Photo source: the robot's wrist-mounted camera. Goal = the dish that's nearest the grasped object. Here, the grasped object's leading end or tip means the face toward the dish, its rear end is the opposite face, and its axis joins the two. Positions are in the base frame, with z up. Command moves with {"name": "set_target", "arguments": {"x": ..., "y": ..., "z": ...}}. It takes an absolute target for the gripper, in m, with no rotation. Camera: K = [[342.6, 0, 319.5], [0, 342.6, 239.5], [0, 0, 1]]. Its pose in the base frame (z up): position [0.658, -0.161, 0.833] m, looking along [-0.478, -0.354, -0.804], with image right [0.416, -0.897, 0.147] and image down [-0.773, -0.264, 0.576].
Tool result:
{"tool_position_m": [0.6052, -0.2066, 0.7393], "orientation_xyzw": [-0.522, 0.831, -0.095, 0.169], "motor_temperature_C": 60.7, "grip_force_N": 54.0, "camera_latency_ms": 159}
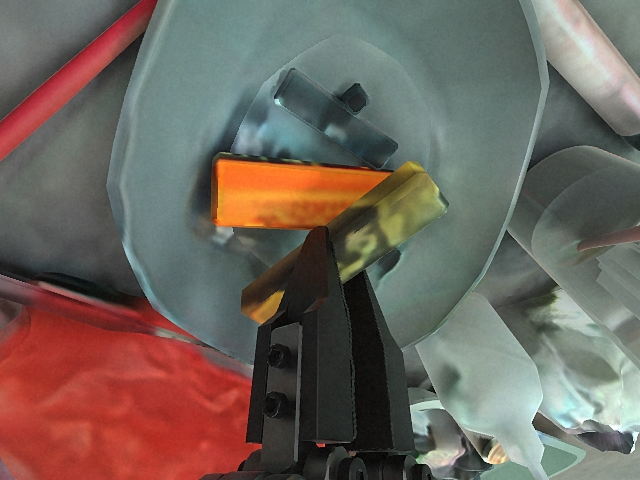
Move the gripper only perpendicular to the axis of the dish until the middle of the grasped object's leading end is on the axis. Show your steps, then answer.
Now at [0.6052, -0.2066, 0.7393]
Move by [0.0089, -0.0001, 0.0000]
x: 0.6052 + 0.0089 = 0.6141
y: -0.2066 - 0.0001 = -0.2067
z: 0.7393 + 0.0000 = 0.7393
Final answer: {"name": "set_target", "arguments": {"x": 0.6141, "y": -0.2067, "z": 0.7393}}
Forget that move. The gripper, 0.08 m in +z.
{"name": "set_target", "arguments": {"x": 0.6052, "y": -0.2066, "z": 0.8193}}
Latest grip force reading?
54.0 N
